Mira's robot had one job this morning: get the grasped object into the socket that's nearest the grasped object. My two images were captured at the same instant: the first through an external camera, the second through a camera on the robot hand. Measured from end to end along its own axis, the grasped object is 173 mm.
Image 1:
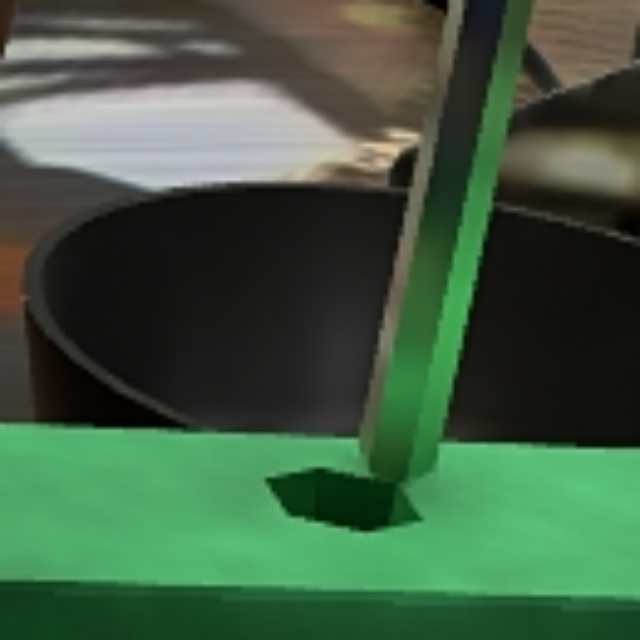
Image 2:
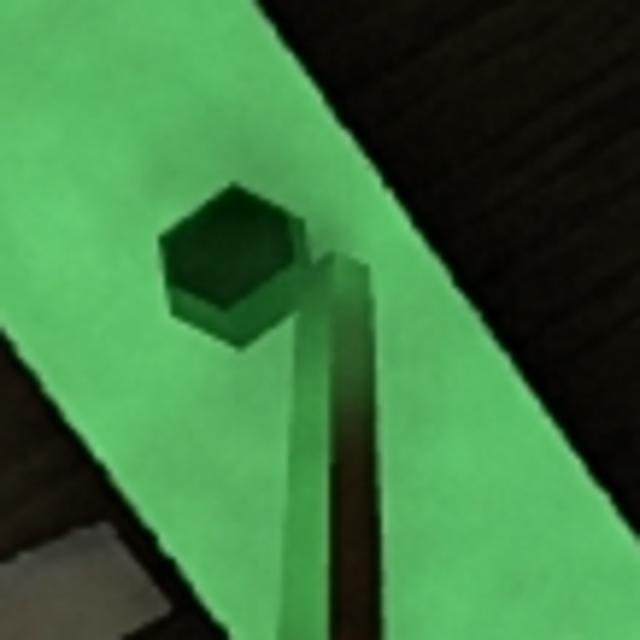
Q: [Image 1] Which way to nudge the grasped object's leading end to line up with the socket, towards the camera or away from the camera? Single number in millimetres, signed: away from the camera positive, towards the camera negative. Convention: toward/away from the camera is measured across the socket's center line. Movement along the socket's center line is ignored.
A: -5.0
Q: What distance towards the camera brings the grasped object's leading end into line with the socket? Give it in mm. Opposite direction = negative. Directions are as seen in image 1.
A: 5.0
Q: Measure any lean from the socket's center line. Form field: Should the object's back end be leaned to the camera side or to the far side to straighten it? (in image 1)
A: The back end should be leaned 4° to the far side.
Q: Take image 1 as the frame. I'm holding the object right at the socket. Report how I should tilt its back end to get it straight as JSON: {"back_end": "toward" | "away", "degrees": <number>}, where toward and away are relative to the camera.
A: {"back_end": "away", "degrees": 4}
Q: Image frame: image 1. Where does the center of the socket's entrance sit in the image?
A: [343, 499]
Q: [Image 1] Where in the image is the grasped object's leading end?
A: [393, 470]
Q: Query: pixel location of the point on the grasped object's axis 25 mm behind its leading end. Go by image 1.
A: [469, 67]
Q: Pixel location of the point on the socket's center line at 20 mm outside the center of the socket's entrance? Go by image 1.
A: [403, 166]
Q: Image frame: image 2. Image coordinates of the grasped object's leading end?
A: [335, 287]
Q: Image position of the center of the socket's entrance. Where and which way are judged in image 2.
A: [237, 267]
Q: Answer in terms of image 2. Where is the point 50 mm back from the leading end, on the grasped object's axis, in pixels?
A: [379, 503]
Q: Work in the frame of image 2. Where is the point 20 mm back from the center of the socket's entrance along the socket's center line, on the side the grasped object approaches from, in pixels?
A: [266, 329]
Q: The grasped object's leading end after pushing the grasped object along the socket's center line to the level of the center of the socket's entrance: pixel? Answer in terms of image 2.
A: [335, 286]
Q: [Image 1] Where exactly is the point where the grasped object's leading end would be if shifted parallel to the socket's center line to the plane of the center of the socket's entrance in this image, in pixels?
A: [392, 475]
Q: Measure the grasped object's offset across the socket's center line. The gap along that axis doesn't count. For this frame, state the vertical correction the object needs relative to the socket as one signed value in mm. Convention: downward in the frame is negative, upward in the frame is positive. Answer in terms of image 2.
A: +1.2 mm
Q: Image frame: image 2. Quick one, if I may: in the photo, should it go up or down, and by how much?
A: Up, 1.2 mm
